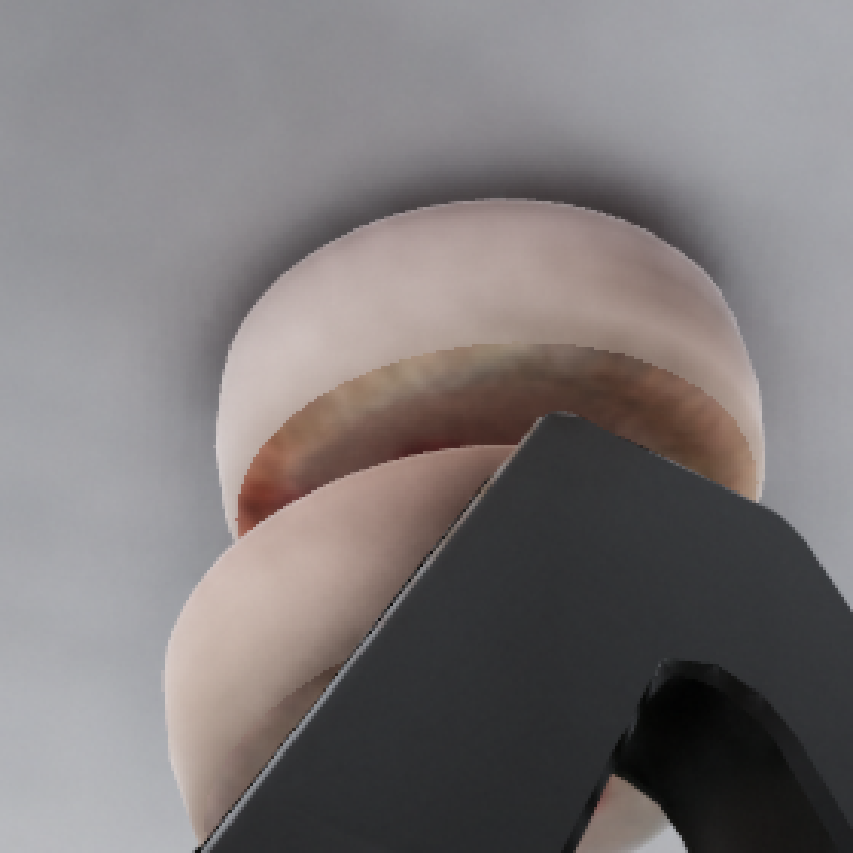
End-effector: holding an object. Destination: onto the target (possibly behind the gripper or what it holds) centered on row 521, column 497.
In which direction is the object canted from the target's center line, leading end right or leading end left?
Left

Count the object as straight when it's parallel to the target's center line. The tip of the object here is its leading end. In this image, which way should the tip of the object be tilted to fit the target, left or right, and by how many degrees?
Right, 10 degrees

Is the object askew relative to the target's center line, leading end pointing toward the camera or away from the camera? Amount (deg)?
Away, 1°

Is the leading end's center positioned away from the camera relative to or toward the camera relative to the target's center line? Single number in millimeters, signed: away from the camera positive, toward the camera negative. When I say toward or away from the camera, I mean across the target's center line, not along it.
2.4

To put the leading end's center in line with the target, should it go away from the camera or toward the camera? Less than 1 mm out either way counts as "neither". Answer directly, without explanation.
Toward
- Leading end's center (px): (427, 608)
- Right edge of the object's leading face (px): (688, 545)
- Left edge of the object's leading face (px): (161, 672)
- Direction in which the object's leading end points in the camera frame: [-0.21, -0.68, 0.70]
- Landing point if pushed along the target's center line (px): (423, 557)
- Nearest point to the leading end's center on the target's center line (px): (502, 573)
